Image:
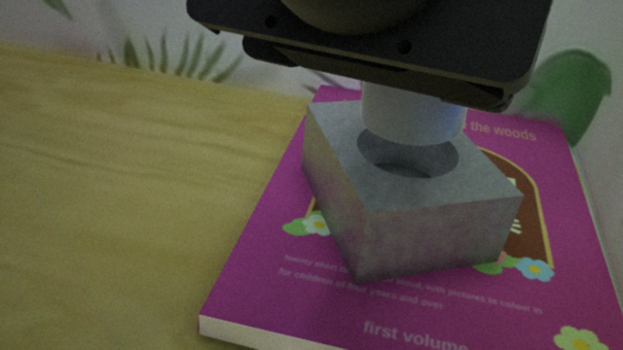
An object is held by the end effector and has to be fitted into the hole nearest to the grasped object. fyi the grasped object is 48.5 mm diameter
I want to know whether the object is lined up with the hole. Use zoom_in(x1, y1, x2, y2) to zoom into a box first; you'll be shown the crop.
zoom_in(310, 40, 490, 220)
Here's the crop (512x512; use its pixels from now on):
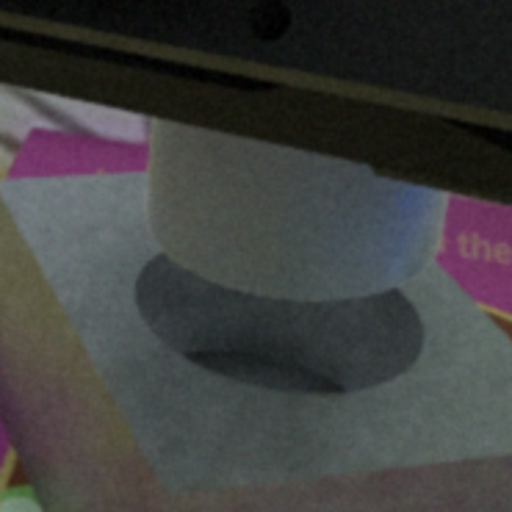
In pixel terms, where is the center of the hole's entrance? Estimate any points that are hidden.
(278, 308)
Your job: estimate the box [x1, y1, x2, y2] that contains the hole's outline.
[135, 235, 424, 393]
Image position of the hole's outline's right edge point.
(424, 339)
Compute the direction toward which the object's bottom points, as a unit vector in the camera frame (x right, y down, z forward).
[-0.01, 0.81, 0.58]
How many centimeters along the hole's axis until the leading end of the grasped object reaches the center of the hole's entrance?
1.4 cm
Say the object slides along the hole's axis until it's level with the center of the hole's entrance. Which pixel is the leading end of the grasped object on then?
(273, 298)
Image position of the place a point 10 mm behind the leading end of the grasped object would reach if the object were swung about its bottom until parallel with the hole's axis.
(301, 173)
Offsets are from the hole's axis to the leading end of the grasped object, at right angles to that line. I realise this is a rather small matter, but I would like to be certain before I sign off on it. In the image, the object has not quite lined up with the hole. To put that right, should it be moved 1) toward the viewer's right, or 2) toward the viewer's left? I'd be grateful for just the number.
1
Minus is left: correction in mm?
1 mm
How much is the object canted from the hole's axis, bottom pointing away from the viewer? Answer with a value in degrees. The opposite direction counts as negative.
1
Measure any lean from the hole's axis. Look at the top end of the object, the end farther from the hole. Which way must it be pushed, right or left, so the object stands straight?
Right
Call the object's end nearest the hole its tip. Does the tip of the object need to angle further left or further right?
Further left
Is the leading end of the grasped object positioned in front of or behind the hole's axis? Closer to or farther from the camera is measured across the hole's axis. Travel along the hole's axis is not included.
behind
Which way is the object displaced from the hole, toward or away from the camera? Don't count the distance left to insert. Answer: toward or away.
away
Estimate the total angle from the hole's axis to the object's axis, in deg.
4°
